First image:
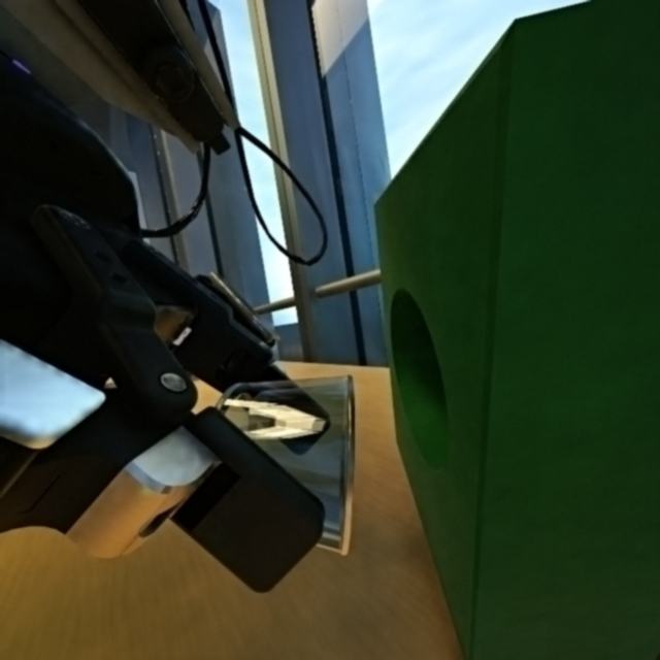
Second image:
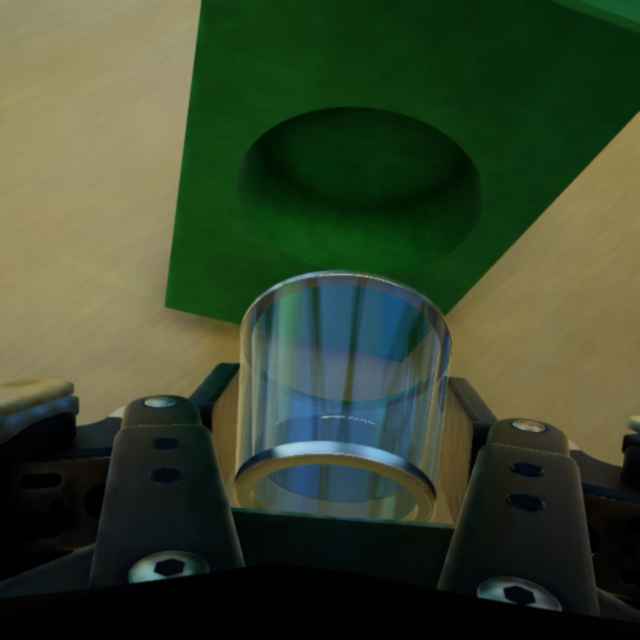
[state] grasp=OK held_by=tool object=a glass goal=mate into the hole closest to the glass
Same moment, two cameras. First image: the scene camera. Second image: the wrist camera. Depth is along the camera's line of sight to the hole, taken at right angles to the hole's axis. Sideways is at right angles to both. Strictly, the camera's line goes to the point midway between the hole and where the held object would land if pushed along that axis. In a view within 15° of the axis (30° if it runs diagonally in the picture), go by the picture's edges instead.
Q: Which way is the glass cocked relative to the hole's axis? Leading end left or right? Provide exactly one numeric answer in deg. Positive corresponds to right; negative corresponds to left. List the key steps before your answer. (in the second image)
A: Leading end at [345, 346]
30 mm back along its center line: [336, 459]
If it were straight, that would be at [331, 471]
The difference has a component of 3.6 px right
At about 4.85 px/mm, that's 3.6 / 4.85 = 0.7 mm
Its tail end leans asin(0.7 / 30) = 1° that way, so its leading end points left
=> -1

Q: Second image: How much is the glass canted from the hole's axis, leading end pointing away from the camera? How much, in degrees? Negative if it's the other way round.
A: 12

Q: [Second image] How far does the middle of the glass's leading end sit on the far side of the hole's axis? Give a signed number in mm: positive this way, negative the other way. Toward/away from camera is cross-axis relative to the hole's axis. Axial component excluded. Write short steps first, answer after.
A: The second image: leading end at [345, 346], hole at [357, 204]
The first image: leading end at [348, 451], hole at [410, 372]
Let g be the gap along the axis, d the offset away from the second image's camera, and s the offset to the right in the second image
s ≈ 0.7 mm
In the second image it looks 32.8 mm out along the axis: 0.76 g + 0.65 d = 32.8
In the first image it looks 22.4 mm across the axis (down is positive): 0.96 d + 0.29 s = 22.4
Solving: g = 23.4 mm, d = 23.1 mm
=> 23.1
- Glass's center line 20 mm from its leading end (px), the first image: [288, 446]
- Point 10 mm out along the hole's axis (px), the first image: [378, 377]
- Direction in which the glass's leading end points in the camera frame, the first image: [1.00, 0.06, -0.04]
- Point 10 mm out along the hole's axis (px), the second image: [353, 240]
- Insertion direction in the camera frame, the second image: [0.11, -0.86, 0.50]
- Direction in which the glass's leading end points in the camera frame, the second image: [0.08, -0.74, 0.67]
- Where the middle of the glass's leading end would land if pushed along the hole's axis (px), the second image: [354, 265]
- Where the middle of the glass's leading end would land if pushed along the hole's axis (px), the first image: [420, 443]

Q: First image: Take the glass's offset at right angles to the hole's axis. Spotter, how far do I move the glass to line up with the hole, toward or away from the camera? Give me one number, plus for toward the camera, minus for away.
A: +9.1 mm

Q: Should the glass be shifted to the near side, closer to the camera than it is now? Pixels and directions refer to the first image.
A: Yes
